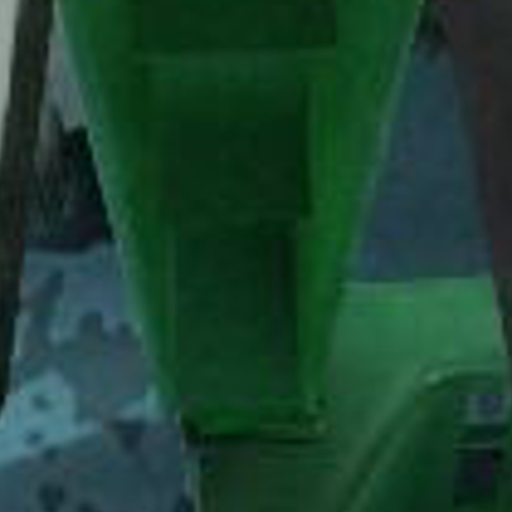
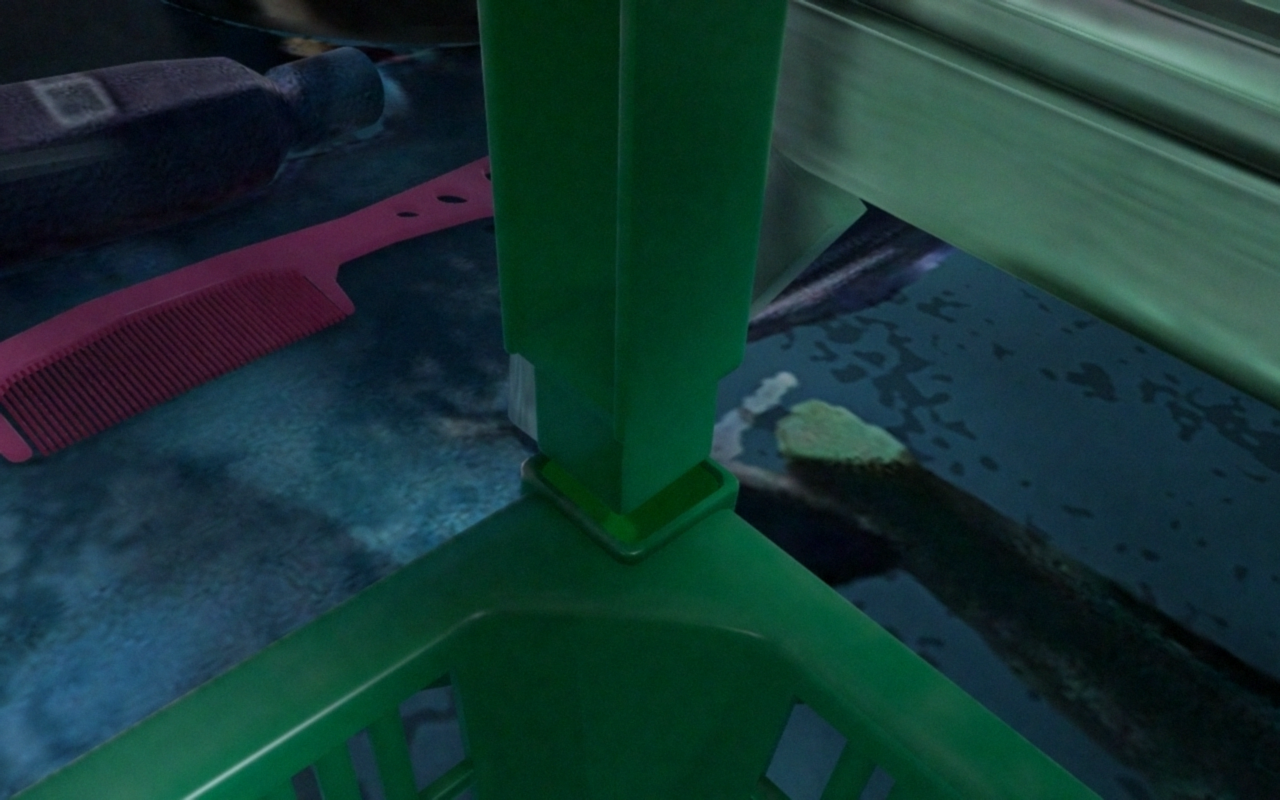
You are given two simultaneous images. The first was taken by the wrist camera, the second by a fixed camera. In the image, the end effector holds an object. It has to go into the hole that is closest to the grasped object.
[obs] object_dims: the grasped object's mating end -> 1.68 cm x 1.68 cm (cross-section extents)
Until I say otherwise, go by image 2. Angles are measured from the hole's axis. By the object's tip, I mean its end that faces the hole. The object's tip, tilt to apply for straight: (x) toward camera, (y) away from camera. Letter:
x
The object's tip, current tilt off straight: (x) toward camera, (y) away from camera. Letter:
y
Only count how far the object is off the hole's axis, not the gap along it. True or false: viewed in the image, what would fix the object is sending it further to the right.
True
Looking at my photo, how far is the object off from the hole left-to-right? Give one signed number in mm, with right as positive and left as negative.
-1.3 mm
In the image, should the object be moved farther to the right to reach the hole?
Yes
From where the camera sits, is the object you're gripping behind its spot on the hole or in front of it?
Behind
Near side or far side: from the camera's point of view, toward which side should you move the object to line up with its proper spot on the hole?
Near side
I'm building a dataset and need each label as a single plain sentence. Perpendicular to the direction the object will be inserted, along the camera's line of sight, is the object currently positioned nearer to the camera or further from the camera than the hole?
It is positioned further from the camera.
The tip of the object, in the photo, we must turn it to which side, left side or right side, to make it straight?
left
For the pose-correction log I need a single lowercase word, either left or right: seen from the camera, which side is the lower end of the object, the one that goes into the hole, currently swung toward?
right
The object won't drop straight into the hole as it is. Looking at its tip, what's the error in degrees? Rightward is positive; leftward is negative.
+4.0°
